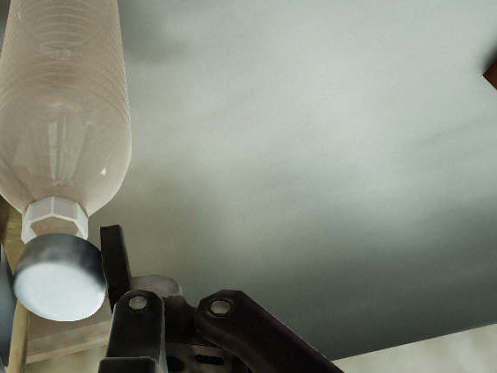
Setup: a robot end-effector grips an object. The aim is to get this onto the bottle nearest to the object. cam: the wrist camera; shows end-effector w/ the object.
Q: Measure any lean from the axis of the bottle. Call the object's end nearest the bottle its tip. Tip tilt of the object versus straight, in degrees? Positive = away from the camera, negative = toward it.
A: +2°
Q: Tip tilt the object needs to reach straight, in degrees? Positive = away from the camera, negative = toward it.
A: -2°
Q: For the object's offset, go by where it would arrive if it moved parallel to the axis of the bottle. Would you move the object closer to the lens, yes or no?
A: No
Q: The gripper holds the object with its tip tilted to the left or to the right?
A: The tip is tilted to the right.
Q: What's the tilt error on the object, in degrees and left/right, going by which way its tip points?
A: 10° right
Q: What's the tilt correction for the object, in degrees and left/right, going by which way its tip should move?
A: 10° left
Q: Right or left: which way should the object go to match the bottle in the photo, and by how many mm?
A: Left, 3.5 mm
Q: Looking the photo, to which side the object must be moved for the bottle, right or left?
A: Left
